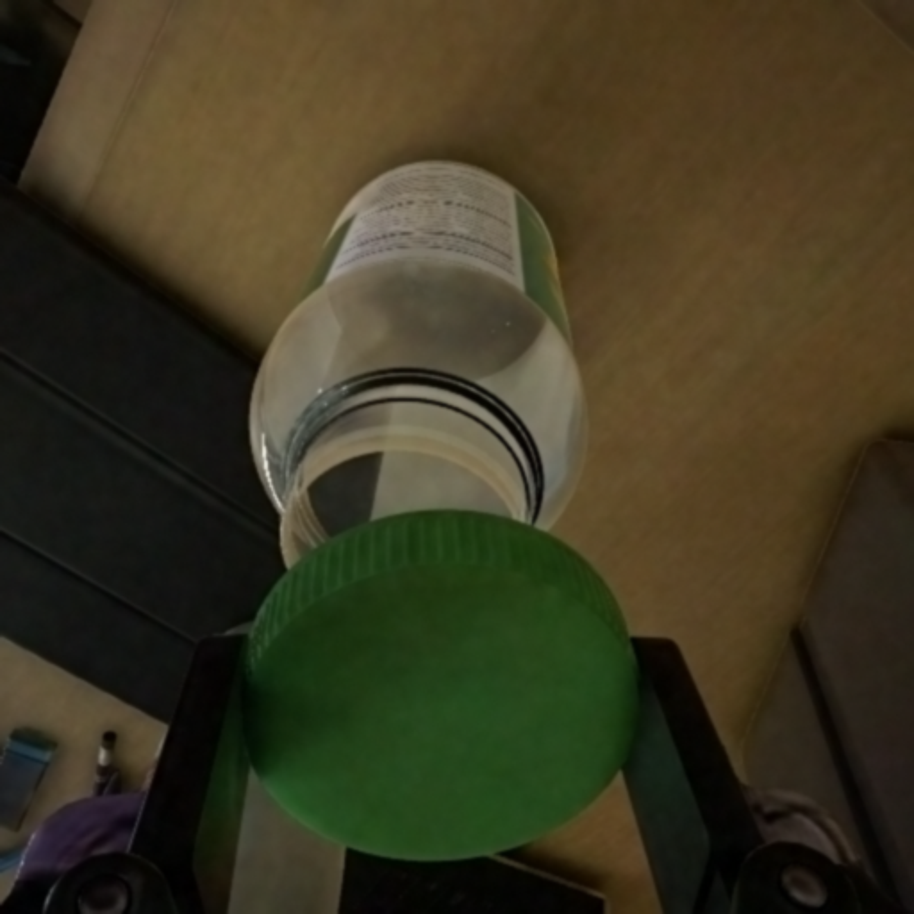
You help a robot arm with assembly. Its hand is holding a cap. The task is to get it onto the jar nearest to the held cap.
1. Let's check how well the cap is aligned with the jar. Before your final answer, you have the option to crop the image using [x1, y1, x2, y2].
[150, 374, 690, 914]
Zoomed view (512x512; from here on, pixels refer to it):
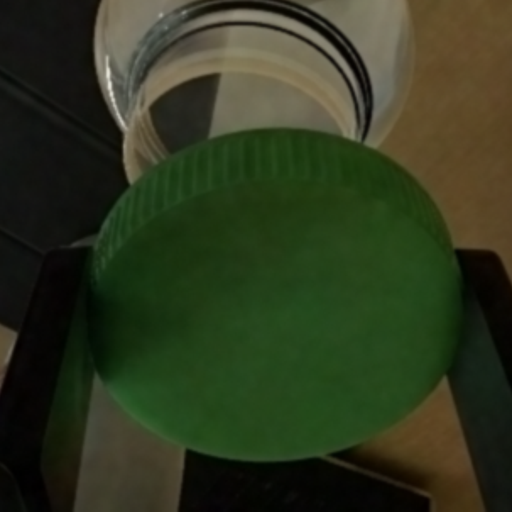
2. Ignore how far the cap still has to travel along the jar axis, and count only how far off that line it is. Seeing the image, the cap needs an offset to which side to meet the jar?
The left
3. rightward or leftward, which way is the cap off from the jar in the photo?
rightward
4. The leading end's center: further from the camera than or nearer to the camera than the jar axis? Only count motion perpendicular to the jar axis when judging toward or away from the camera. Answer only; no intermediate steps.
nearer
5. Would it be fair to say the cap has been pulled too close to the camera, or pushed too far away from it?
pulled
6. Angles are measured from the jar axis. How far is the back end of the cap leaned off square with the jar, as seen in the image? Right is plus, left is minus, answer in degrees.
5°
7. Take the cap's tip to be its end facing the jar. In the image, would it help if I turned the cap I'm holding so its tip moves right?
Yes
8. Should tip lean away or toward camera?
toward
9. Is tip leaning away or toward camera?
away
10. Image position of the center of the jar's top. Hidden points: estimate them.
[239, 166]
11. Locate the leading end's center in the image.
[274, 283]
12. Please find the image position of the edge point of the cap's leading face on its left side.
[91, 276]
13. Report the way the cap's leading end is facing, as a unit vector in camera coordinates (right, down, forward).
[-0.06, -0.46, 0.89]
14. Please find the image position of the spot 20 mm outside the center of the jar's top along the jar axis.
[230, 235]
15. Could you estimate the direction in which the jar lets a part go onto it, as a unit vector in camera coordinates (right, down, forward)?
[0.03, -0.53, 0.85]
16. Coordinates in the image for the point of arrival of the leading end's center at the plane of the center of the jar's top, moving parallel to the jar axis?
[282, 157]
